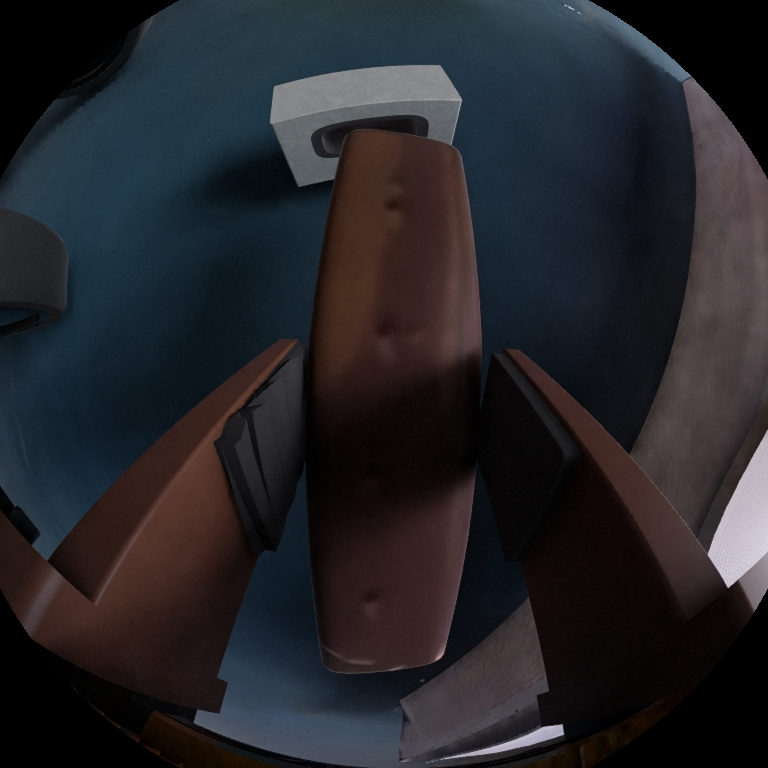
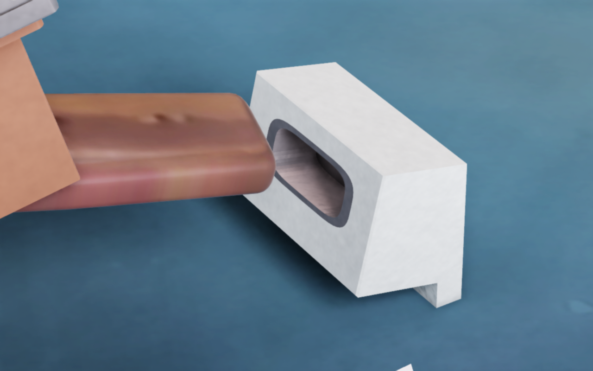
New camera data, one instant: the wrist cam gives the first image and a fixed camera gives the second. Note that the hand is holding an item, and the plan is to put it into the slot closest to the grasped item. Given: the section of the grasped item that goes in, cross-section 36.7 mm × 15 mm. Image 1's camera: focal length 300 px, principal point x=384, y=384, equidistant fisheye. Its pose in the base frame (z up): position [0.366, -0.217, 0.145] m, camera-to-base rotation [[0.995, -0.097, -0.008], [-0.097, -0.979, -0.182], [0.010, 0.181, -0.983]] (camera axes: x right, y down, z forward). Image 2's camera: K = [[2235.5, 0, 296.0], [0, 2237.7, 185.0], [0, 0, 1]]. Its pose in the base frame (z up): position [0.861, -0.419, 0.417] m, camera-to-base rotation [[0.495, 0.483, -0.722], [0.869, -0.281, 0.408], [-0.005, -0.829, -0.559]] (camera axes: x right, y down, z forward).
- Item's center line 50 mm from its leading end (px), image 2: x=96, y=148
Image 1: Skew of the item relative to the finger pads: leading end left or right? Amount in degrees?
0°
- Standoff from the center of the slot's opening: 26.2 mm
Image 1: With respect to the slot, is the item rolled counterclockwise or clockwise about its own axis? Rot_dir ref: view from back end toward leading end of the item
Clockwise
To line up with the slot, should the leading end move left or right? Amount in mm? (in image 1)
Left, 9.7 mm
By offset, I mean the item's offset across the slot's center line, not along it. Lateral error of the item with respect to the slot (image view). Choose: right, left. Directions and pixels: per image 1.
Right
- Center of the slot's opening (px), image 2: x=307, y=172
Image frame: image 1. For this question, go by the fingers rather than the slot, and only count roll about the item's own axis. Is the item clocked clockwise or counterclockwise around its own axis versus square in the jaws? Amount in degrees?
Clockwise, 12°
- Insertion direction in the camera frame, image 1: [-0.16, -0.99, 0.04]
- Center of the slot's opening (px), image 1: x=370, y=135
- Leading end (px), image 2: x=259, y=141
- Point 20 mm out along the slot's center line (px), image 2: x=253, y=180
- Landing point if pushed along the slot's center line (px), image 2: x=331, y=132
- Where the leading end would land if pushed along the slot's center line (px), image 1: x=387, y=101
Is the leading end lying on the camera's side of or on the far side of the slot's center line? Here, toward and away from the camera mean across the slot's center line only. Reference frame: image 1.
Camera's side
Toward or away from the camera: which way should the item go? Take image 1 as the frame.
Away from the camera
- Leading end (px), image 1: x=402, y=143
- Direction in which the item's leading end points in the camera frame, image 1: [0.04, -1.00, 0.01]
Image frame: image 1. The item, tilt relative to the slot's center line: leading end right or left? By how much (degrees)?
Right, 12°
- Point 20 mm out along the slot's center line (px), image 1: x=378, y=168
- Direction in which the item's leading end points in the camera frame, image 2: [0.91, -0.05, 0.41]
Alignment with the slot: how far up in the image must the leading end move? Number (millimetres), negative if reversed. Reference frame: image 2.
-11.0
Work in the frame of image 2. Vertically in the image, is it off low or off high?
High
